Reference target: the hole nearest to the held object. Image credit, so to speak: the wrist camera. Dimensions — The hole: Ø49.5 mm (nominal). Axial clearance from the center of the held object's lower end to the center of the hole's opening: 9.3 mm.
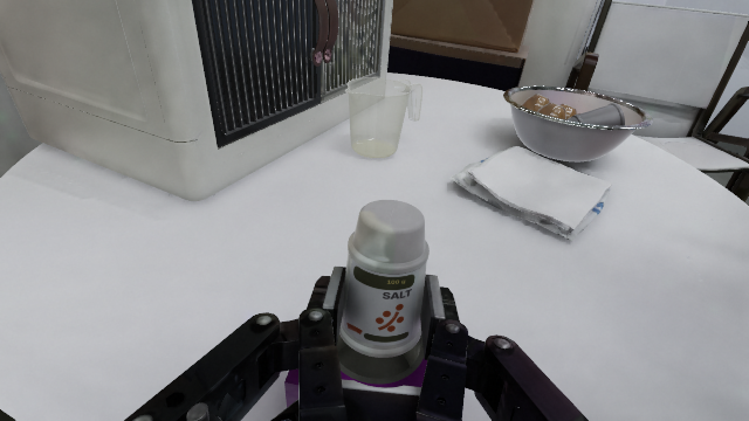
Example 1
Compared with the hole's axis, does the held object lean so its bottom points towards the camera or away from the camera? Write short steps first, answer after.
Bottom at (379, 324)
50 mm back along its center line: (388, 244)
If it were straight, that would be at (388, 252)
The difference has a component of 8.0 px away from the camera
At about 1.37 px/mm, that's 8.0 / 1.37 = 5.8 mm
Its rear end leans asin(5.8 / 50) = 7° that way, so its bottom points towards the camera
Final answer: towards

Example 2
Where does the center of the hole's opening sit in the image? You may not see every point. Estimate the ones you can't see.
(375, 335)

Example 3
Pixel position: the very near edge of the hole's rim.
(370, 377)

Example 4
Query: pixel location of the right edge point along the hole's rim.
(421, 342)

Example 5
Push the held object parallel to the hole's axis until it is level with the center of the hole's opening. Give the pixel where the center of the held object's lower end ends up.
(377, 336)
